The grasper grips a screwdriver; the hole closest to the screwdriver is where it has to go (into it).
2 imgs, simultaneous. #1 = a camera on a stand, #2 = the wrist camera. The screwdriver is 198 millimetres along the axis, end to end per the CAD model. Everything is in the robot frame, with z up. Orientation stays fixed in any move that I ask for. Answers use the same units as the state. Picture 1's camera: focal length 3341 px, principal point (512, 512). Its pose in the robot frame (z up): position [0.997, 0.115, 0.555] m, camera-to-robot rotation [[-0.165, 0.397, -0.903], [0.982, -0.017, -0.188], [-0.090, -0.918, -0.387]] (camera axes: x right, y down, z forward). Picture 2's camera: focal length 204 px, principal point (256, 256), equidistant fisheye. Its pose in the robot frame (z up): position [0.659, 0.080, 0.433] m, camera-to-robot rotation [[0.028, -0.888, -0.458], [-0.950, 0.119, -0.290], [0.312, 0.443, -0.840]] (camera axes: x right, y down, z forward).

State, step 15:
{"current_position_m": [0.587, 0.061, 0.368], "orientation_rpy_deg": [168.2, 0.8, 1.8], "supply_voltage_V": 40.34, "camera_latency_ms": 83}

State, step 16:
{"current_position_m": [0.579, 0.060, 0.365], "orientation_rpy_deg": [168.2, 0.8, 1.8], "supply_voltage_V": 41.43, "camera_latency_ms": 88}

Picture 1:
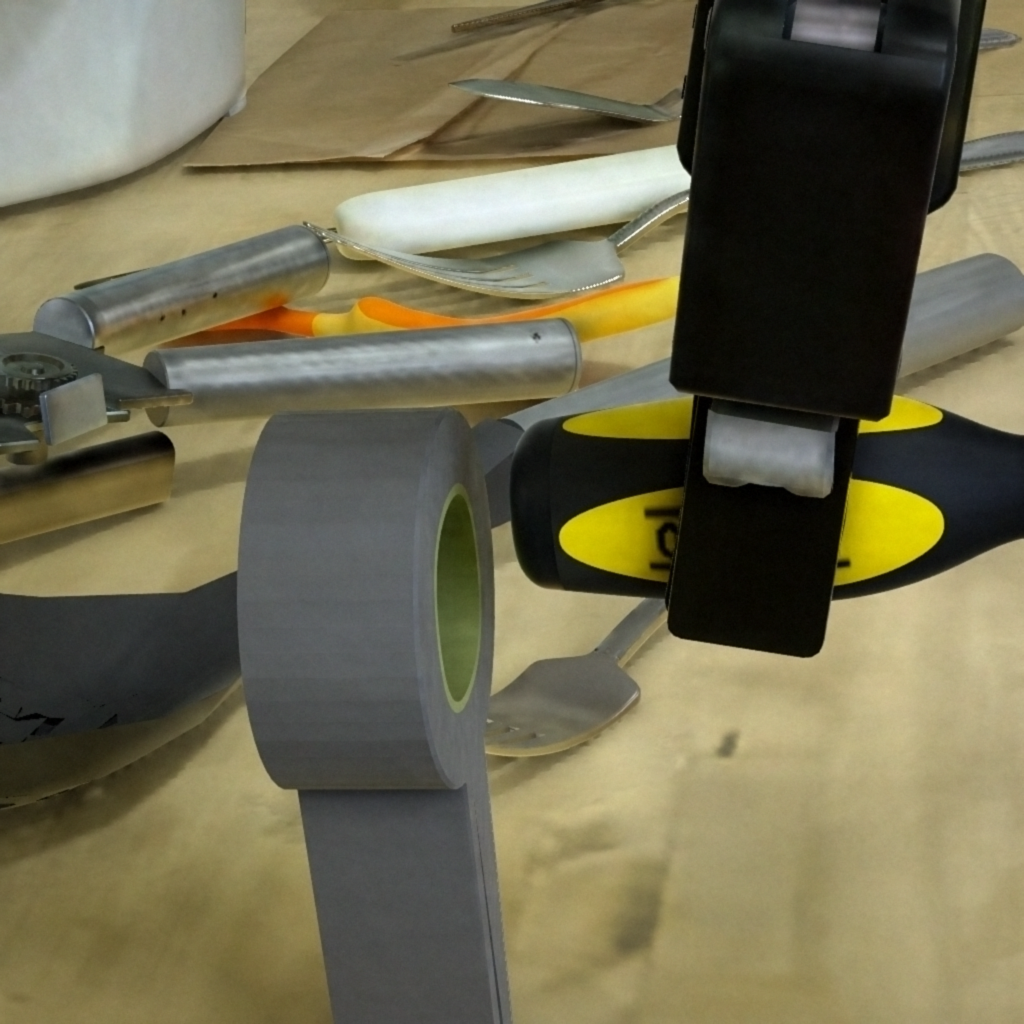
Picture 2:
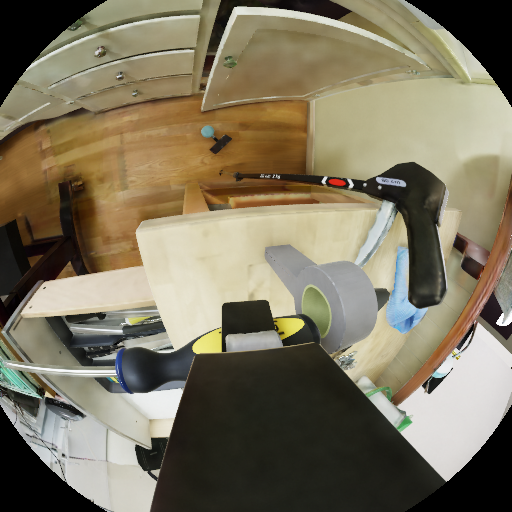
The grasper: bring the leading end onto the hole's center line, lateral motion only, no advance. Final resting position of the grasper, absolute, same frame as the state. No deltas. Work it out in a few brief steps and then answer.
Now at [0.579, 0.060, 0.365]
Move by [0.001, 0.000, -0.013]
x: 0.579 + 0.001 = 0.580
y: 0.060 + 0.000 = 0.060
z: 0.365 - 0.013 = 0.352
So: [0.580, 0.060, 0.352]
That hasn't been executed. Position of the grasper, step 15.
[0.587, 0.061, 0.368]
